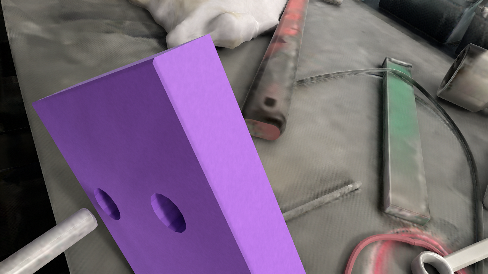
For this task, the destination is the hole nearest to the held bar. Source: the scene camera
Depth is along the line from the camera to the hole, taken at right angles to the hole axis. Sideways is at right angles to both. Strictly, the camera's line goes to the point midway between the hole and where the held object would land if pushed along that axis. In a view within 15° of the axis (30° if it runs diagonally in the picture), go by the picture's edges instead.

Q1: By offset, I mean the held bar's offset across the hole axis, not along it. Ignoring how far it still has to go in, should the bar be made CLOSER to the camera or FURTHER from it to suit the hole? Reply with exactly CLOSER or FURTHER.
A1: CLOSER
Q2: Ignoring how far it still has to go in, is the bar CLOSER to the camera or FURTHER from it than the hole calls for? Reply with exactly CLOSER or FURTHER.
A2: FURTHER
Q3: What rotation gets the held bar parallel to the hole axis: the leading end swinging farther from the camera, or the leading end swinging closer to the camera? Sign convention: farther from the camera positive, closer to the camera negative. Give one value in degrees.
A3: 3
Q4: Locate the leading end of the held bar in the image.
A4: x=91, y=216
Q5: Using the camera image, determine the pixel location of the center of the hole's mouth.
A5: x=106, y=204
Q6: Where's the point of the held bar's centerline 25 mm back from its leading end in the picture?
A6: x=24, y=262
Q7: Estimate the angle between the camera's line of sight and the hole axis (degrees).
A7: 71°
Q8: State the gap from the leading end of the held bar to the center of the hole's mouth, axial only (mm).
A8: 6.0 mm
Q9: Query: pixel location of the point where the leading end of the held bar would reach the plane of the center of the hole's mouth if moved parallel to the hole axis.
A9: x=105, y=206
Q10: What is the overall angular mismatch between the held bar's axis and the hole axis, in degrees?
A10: 4°
